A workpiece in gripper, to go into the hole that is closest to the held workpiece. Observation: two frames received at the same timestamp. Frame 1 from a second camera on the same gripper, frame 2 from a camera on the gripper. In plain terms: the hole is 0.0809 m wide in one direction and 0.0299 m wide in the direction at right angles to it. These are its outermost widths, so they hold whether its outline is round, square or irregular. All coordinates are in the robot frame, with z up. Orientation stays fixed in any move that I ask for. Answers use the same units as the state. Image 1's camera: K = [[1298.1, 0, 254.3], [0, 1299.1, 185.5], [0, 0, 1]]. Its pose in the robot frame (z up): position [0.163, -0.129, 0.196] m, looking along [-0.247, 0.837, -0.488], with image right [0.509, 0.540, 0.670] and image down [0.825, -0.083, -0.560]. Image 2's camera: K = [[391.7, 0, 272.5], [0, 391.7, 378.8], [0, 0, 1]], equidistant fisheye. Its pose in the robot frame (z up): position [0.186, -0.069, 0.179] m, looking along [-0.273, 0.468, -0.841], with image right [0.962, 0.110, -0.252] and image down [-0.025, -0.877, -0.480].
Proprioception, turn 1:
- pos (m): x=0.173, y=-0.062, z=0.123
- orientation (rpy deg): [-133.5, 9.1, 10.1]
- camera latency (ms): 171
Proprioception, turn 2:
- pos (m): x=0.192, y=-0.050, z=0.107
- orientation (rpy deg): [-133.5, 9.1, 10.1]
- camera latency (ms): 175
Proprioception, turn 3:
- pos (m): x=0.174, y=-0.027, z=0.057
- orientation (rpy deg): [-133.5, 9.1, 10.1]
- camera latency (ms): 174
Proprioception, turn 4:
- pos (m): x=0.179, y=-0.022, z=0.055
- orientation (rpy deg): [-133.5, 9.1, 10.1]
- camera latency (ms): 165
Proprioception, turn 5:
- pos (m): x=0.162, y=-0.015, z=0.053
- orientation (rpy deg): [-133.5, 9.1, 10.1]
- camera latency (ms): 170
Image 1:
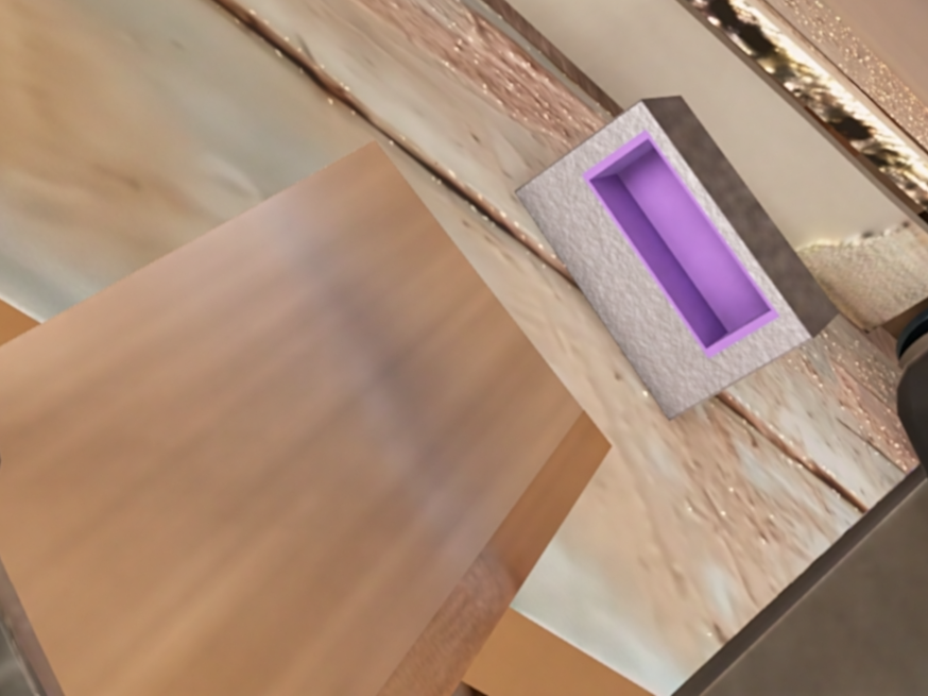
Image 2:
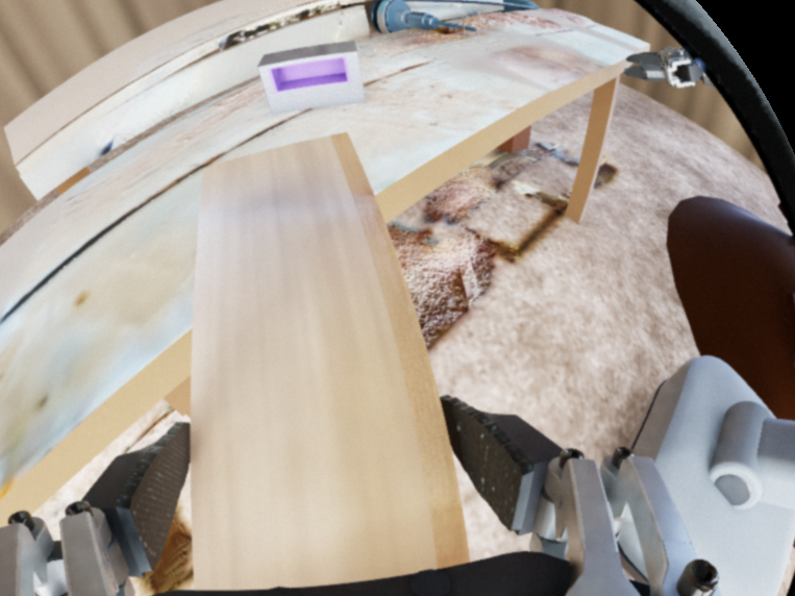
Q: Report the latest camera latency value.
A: 170 ms
